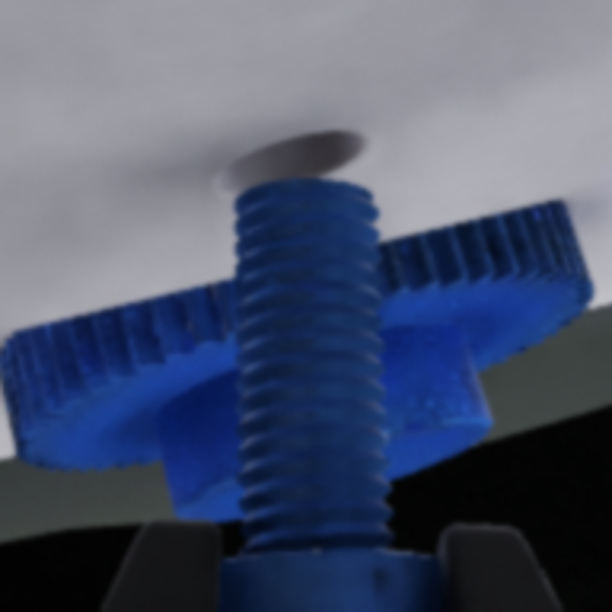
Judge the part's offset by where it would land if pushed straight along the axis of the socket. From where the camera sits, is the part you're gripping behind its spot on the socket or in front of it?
In front
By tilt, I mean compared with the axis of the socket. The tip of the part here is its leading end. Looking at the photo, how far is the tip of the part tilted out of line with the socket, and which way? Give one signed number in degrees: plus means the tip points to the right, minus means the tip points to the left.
13.5°
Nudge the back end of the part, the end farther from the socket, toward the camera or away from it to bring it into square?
Away from it
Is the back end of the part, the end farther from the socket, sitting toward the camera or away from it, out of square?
Toward the camera
